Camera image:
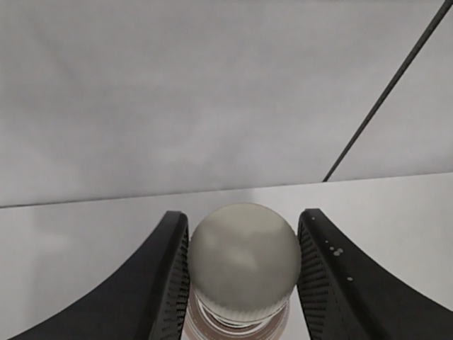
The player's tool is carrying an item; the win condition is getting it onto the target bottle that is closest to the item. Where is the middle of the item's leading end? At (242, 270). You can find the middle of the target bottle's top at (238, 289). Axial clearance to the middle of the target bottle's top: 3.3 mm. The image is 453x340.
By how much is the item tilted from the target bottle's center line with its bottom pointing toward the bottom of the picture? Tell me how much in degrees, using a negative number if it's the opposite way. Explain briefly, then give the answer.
Bottom at (242, 270)
10 mm back along its center line: (243, 258)
If it were straight, that would be at (244, 266)
The difference has a component of 7.2 px toward the top of the picture
At about 3.63 px/mm, that's 7.2 / 3.63 = 2.0 mm
Its rear end leans asin(2.0 / 10) = 12° that way, so its bottom points toward the bottom of the picture
So: 12

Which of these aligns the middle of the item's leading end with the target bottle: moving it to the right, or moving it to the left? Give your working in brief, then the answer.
Bottom at (242, 270), target bottle at (238, 289)
Gap along the axis ≈ 3.3 mm
Pushed straight on, it lands at (242, 271)
Its miss has a component of 4.3 px to the right
Scale that way ≈ 3.26 px/mm
Offset = 4.3 / 3.26 = 1.3 mm
So: Left

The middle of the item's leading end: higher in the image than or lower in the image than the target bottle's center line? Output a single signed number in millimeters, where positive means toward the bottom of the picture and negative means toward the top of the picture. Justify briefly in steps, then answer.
Bottom at (242, 270), target bottle at (238, 289)
Gap along the axis ≈ 3.3 mm
Pushed straight on, it lands at (242, 271)
Its miss has a component of 18.8 px toward the top of the picture
Scale that way ≈ 3.36 px/mm
Offset = 18.8 / 3.36 = 5.6 mm
So: -5.6
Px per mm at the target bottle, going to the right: 3.3
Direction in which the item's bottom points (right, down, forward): [0.00, 0.52, 0.86]
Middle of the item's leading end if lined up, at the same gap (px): (238, 289)
